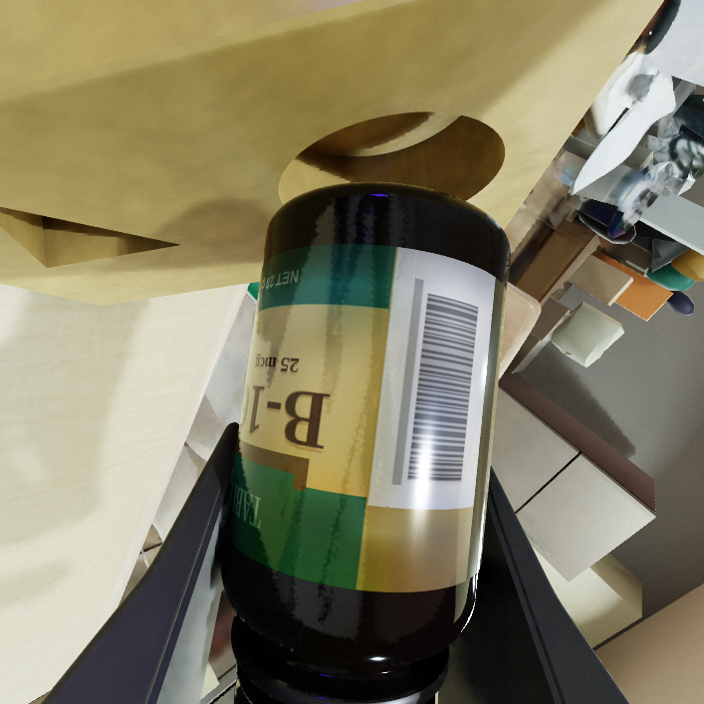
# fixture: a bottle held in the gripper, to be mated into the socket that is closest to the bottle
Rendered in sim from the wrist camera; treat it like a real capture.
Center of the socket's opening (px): [388, 186]
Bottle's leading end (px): [387, 239]
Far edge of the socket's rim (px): [392, 226]
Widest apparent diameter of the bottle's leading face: 234 px
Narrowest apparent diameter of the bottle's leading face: 102 px
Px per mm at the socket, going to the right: 4.6
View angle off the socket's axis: 65°
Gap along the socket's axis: 13.9 mm
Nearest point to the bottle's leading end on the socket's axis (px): [395, 248]
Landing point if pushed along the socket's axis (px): [379, 172]
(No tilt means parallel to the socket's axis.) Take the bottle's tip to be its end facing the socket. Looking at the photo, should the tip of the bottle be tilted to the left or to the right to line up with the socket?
To the left.
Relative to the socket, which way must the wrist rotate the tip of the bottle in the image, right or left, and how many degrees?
Left, 13 degrees
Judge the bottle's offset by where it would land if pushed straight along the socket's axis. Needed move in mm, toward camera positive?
-6.7 mm
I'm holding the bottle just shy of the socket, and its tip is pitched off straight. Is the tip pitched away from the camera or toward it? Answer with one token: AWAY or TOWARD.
AWAY
